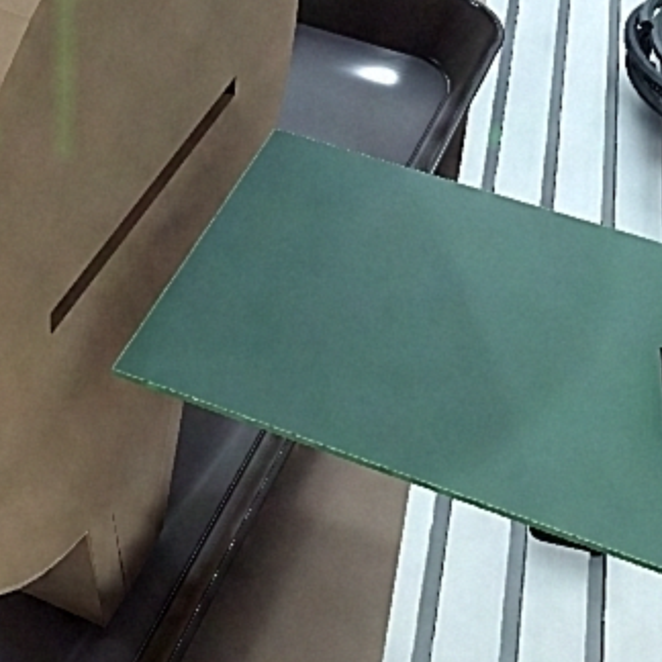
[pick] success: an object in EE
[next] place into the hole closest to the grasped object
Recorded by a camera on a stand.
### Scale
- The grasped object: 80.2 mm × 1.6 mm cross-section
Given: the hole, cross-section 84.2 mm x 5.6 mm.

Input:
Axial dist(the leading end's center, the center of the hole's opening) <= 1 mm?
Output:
no

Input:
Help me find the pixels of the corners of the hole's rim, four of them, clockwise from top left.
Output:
[236, 75], [234, 95], [50, 335], [50, 313]

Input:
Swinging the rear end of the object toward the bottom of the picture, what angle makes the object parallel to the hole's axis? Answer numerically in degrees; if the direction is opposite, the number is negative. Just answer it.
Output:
+1

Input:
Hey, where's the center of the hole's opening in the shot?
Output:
[153, 191]

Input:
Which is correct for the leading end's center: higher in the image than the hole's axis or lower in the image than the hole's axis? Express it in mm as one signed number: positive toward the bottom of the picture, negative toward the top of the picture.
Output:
+5.8

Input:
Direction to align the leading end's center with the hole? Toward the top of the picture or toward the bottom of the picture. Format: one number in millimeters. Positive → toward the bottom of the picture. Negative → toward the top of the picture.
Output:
-5.8

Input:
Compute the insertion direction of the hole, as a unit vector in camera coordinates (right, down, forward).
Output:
[-0.92, -0.27, 0.29]

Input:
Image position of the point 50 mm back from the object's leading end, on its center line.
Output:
[433, 314]

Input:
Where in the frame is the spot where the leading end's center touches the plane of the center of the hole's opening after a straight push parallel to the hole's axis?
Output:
[153, 222]

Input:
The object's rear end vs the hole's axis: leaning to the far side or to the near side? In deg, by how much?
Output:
near side, 1°

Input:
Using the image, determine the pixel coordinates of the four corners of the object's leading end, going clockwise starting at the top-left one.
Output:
[274, 128], [273, 133], [111, 374], [111, 368]

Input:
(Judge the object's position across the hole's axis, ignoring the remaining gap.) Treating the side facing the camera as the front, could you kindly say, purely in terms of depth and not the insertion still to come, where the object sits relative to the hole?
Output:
Behind it

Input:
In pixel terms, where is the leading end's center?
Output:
[201, 238]
